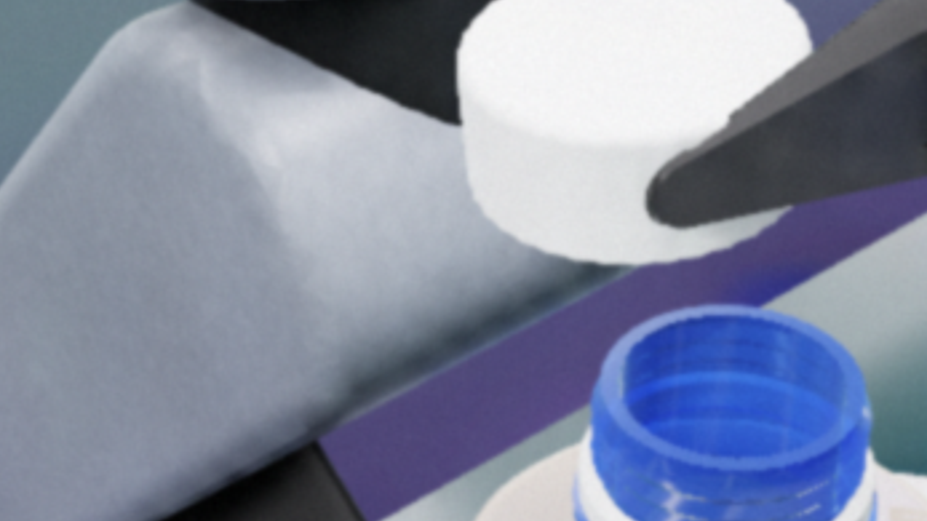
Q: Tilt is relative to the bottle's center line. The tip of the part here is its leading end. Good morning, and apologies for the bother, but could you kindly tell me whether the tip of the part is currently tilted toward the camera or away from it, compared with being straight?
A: Away
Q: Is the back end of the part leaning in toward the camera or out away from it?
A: toward
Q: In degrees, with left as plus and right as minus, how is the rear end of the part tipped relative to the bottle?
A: +4°
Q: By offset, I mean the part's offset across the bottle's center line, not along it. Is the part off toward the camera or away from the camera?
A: away from the camera
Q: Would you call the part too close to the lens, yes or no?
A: No
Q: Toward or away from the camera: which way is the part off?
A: Away from the camera
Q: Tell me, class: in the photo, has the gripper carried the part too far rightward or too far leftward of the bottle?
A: It has carried it too far leftward.
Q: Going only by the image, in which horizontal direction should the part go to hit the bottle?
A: Rightward
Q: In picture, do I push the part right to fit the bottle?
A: Yes
